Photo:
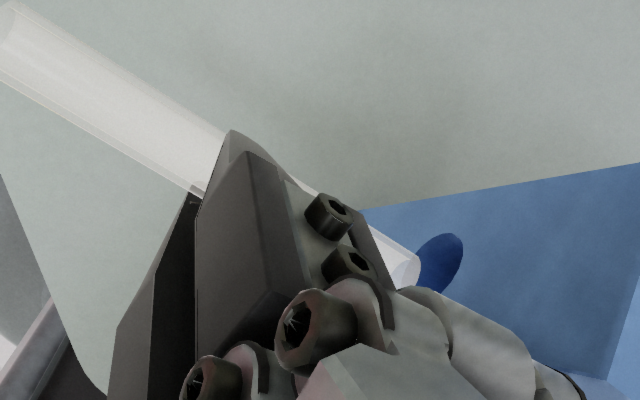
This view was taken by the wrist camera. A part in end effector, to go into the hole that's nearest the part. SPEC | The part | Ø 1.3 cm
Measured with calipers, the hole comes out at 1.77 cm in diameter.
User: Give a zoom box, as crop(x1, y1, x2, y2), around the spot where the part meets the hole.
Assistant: crop(300, 160, 490, 350)
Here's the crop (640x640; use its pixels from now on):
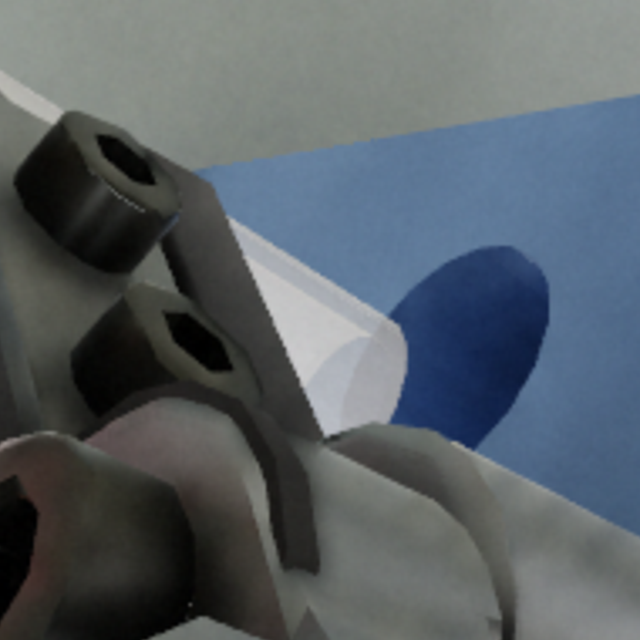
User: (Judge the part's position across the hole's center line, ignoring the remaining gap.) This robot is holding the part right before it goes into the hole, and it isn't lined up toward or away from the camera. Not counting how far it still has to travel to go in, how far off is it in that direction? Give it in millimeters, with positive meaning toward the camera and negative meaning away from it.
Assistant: -4 mm
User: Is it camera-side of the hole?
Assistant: No.
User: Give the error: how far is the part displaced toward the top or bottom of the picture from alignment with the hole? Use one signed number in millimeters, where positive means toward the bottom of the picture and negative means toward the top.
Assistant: +6 mm
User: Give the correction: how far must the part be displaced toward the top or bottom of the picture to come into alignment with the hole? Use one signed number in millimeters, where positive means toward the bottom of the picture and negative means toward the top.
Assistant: -6 mm
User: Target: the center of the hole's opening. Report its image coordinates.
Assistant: (439, 364)
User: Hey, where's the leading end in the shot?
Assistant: (337, 405)
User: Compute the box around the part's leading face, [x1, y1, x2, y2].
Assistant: [272, 316, 406, 497]
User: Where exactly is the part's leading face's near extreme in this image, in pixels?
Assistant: (379, 438)
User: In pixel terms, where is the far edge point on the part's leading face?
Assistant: (300, 374)
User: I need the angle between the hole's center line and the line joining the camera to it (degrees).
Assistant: 58
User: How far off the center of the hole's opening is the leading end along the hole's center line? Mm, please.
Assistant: 2 mm
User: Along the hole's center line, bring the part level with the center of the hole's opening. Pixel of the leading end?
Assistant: (361, 421)
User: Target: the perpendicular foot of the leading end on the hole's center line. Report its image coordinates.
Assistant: (415, 346)
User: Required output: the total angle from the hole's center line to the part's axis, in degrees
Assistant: 4
